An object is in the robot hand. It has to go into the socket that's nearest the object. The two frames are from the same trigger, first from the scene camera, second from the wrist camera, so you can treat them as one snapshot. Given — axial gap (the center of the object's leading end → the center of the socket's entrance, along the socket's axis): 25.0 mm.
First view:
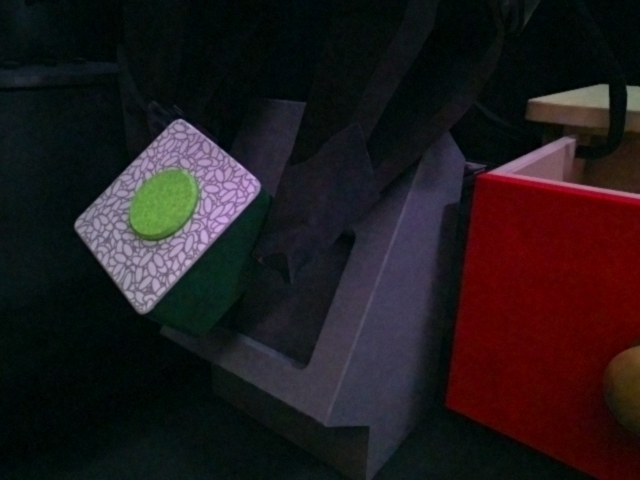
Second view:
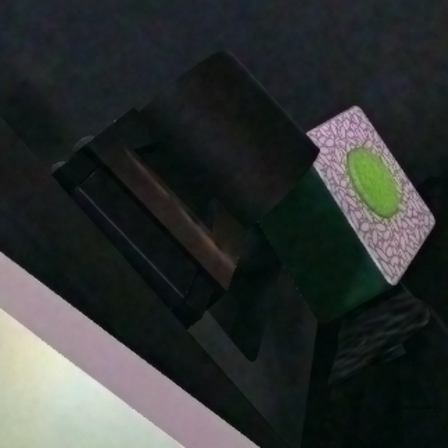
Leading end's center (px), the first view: x=210, y=244
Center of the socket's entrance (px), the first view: x=276, y=278
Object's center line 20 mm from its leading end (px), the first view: x=164, y=208
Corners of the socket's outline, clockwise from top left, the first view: x=253, y=200, x=359, y=229, x=305, y=373, x=203, y=322
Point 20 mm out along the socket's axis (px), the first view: x=234, y=261
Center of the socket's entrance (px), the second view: x=225, y=248
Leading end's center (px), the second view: x=311, y=222
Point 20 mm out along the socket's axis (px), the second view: x=284, y=212
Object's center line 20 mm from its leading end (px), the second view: x=369, y=185
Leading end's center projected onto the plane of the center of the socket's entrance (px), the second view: x=235, y=267
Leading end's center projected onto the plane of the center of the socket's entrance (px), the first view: x=266, y=267
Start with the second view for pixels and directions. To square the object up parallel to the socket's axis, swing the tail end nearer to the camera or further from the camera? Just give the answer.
Further
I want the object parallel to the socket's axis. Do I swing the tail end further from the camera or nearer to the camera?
Further
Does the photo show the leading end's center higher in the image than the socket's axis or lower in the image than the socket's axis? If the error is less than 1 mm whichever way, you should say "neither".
Lower
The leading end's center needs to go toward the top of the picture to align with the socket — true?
Yes
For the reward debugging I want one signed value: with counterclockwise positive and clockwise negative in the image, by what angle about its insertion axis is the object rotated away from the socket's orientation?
-18°
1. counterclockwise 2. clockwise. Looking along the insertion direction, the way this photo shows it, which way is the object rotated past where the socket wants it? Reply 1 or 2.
2
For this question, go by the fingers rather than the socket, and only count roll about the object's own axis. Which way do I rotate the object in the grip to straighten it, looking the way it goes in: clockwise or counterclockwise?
counterclockwise
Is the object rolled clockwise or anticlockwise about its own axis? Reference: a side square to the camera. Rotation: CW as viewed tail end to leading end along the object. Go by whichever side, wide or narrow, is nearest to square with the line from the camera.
Anticlockwise
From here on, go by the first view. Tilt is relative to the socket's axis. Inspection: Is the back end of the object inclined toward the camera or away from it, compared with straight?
The back end is inclined 6° toward the camera.
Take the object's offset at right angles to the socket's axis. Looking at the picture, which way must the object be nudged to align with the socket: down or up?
Down
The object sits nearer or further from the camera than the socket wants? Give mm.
Further, 5.4 mm.
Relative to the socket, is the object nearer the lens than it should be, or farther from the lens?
Farther
